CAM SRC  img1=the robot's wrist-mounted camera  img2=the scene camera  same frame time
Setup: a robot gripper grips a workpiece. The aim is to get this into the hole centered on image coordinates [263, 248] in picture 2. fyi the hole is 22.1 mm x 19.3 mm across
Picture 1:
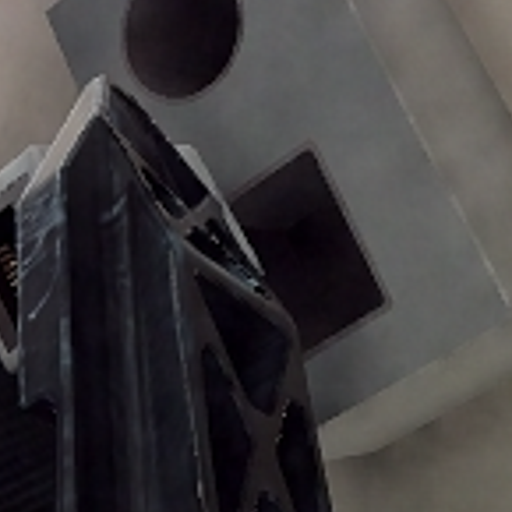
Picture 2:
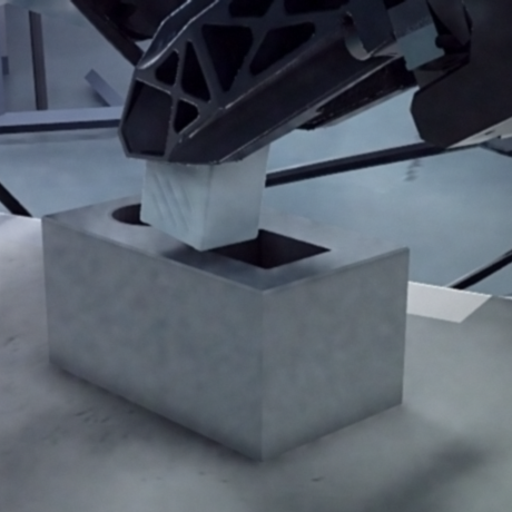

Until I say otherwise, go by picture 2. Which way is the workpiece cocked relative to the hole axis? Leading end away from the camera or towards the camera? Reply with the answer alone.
away

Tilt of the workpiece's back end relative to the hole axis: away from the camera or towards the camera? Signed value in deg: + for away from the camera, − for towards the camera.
-4
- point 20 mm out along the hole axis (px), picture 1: (195, 256)
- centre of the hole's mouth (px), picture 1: (288, 261)
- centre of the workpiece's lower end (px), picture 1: (183, 241)

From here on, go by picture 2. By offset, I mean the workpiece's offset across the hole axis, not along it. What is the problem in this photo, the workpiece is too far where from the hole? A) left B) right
A

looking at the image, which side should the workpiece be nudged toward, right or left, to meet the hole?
right
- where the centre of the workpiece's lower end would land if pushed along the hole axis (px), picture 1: (202, 242)
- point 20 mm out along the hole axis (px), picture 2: (264, 154)
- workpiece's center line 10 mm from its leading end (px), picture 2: (203, 184)
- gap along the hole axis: 4 mm

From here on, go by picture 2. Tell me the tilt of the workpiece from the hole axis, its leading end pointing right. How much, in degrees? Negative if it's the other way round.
-7
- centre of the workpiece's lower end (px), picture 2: (198, 230)
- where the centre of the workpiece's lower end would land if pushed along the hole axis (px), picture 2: (198, 249)

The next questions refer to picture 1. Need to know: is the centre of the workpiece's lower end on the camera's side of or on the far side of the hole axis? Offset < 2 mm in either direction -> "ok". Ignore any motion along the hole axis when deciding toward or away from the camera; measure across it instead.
far side

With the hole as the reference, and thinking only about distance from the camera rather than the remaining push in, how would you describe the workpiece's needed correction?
Closer to the camera
